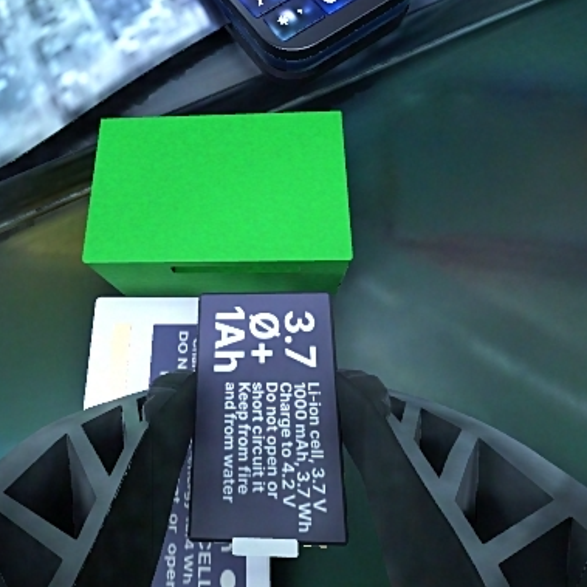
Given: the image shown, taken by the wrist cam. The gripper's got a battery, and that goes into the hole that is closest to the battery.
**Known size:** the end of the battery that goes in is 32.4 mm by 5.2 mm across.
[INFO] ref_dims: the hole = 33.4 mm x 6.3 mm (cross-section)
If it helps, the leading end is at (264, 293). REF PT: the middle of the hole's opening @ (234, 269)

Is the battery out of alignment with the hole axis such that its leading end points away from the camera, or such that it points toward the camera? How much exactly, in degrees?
away, 3°
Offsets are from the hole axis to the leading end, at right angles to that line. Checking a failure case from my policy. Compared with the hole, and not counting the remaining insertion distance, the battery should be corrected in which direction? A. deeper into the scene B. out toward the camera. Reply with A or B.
A
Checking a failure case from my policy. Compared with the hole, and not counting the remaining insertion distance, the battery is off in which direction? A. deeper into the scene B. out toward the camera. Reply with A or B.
B
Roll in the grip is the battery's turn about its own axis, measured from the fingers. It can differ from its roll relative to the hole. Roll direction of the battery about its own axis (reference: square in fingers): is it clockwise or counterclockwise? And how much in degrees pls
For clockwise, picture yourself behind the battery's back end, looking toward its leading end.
counterclockwise, 2°
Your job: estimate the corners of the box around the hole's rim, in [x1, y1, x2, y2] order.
[169, 265, 299, 273]
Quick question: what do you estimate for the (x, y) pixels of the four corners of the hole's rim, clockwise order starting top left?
(169, 266), (299, 265), (298, 272), (174, 273)
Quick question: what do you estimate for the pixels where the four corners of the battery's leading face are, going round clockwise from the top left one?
(198, 291), (331, 289), (330, 295), (201, 297)
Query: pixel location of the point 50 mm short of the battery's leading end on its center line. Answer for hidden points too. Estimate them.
(267, 532)
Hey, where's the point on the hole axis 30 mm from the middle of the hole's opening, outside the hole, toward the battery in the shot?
(233, 391)
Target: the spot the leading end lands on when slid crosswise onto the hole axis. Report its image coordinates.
(234, 297)
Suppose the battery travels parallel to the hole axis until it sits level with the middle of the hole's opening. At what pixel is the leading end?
(264, 264)
